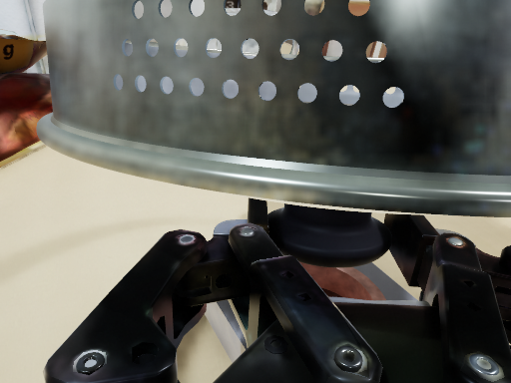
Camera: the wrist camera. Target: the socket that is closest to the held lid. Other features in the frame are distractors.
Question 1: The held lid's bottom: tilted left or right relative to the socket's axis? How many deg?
Right, 3 degrees
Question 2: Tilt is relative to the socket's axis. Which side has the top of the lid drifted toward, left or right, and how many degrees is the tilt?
Left, 3°
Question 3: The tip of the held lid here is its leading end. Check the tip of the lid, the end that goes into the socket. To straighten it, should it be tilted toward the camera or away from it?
Away from it
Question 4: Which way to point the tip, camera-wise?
Away from the camera.
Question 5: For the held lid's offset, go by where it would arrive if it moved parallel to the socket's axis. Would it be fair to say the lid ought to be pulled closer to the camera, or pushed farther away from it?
pushed
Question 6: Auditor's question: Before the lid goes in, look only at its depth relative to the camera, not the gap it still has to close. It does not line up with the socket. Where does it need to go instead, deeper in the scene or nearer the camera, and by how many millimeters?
Deeper in the scene, 2 mm
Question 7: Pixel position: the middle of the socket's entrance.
(315,302)
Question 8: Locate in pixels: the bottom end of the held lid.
(323,244)
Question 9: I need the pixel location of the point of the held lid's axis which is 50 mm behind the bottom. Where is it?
(335,128)
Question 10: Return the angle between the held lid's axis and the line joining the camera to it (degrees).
67 degrees
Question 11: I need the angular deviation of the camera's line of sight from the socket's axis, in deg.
45 degrees
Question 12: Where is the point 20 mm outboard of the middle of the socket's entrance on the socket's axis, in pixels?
(320,270)
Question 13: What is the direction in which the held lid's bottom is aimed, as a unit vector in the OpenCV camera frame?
[-0.04, 0.96, 0.28]
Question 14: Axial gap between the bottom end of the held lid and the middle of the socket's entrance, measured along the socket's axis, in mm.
37 mm
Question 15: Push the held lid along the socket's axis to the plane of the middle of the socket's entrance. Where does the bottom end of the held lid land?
(313,305)
